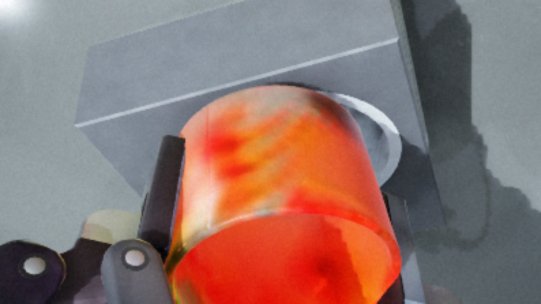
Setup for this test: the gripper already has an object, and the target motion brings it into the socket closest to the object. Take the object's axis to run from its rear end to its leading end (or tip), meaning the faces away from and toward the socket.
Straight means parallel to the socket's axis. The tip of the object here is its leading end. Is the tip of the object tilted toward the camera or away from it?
away
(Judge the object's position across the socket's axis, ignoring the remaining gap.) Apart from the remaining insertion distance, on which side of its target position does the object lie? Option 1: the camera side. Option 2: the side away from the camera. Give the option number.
1
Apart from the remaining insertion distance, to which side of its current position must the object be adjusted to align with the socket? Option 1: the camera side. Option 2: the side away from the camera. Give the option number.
2
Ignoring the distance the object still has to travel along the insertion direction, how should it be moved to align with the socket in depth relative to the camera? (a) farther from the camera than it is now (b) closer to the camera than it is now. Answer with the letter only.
a
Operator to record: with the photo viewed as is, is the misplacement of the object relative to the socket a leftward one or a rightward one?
Leftward
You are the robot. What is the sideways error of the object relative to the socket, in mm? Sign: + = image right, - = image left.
-8 mm
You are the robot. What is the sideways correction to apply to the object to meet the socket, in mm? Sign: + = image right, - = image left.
+8 mm
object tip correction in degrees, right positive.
3.2
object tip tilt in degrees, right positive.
-3.2
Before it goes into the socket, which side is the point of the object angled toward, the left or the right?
It's angled toward the left.
